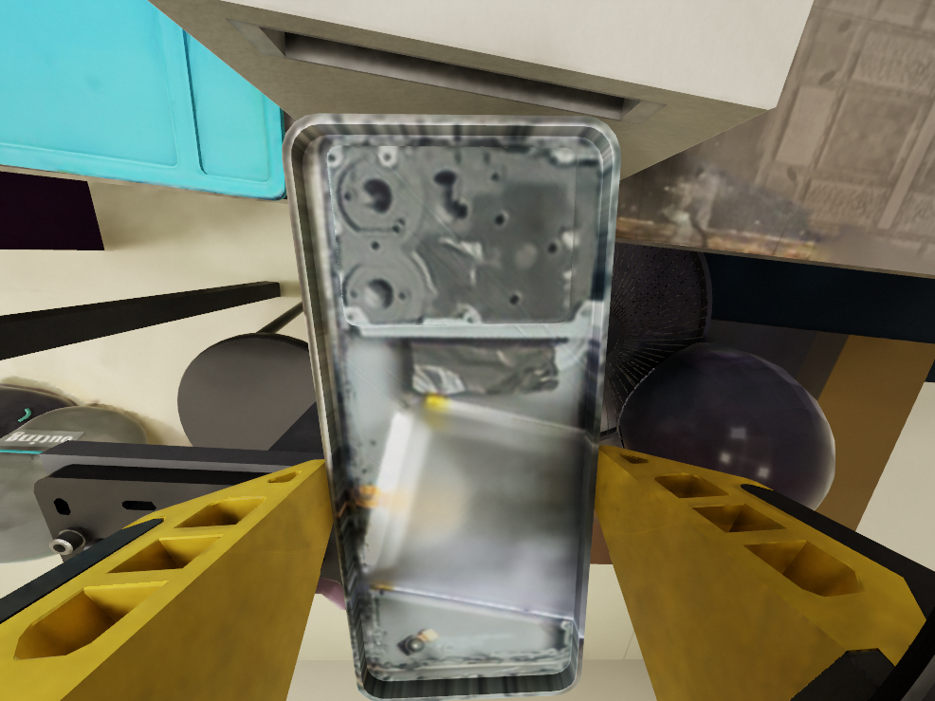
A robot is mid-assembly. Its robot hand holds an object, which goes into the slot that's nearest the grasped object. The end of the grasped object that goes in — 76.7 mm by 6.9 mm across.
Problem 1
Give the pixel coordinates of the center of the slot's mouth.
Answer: (460, 78)
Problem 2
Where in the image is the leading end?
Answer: (455, 122)
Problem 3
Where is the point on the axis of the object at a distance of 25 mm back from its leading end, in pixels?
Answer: (458, 237)
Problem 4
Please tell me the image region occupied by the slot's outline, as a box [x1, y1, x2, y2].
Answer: [258, 26, 641, 119]
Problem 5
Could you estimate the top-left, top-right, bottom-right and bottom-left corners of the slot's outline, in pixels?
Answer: (258, 26), (641, 101), (619, 119), (285, 57)
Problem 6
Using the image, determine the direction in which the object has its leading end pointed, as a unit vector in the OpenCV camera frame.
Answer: [-0.01, -0.97, -0.22]
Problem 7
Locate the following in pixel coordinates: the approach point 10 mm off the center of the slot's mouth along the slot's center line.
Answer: (455, 131)
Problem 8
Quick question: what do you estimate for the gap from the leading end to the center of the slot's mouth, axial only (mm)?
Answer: 8
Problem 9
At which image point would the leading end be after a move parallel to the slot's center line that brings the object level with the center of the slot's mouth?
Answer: (459, 78)
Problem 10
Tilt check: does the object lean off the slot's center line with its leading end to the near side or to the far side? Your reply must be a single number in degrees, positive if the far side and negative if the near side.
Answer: 6.1
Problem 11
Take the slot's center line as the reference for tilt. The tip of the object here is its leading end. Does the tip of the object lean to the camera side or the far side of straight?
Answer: It leans to the far side, by 6.1°.
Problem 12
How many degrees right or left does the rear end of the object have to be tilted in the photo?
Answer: 7.6° left.
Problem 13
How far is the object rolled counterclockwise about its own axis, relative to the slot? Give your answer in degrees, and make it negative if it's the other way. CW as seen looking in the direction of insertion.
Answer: 0.4
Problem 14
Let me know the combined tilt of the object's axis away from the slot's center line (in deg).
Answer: 9.8
